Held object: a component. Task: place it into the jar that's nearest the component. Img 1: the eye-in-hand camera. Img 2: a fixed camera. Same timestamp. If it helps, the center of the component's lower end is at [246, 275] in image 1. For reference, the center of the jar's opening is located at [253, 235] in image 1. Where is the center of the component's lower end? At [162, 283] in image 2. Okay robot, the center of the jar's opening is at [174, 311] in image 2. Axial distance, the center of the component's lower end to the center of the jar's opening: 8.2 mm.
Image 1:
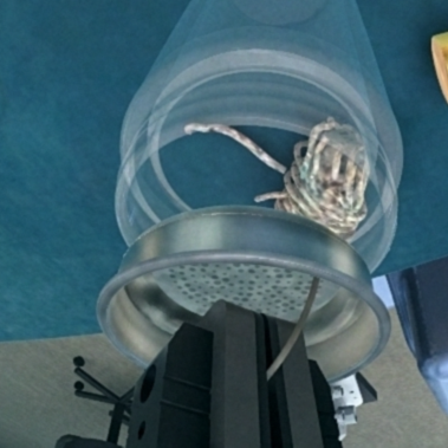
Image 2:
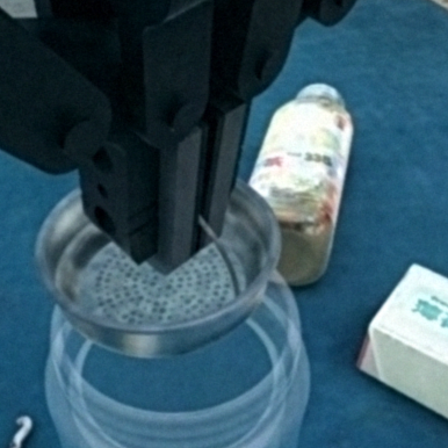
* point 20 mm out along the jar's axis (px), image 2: [172, 250]
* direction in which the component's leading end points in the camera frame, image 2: [0.07, 0.71, 0.70]
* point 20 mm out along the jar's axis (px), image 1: [245, 318]

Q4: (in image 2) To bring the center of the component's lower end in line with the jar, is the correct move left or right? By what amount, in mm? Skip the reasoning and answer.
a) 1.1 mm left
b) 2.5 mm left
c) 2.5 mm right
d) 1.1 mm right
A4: c

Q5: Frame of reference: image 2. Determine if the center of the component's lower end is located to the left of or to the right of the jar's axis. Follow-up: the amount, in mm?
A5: 2.5 mm left

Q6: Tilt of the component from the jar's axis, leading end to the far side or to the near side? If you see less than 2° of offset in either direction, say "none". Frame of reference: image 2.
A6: none

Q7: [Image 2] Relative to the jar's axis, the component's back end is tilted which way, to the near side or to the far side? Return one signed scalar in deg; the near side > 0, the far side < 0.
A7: 0.8

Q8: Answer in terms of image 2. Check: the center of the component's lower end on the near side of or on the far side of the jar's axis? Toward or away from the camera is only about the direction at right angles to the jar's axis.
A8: far side
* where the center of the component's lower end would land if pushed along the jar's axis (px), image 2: [163, 306]

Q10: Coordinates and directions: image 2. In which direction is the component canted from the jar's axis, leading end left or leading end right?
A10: right

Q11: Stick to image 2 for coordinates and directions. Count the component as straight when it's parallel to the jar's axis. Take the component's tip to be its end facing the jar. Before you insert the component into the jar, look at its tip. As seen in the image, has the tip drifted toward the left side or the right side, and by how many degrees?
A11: The right side, 2.1 degrees
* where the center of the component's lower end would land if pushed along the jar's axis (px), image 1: [249, 244]
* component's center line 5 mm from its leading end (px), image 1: [244, 297]

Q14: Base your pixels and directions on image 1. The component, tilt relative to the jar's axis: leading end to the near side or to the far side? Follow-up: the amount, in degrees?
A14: 1.6° to the near side

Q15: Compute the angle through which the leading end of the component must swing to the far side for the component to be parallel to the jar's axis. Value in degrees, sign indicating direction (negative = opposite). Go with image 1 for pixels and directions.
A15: 1.6

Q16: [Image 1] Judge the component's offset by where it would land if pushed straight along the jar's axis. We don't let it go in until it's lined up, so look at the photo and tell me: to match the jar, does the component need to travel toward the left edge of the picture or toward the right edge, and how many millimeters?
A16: Toward the right edge, 0.6 mm

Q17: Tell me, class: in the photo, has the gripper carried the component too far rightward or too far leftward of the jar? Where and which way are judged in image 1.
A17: It has carried it too far leftward.

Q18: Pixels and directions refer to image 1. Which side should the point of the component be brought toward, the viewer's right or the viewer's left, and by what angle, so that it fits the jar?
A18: The viewer's right, 1.6°
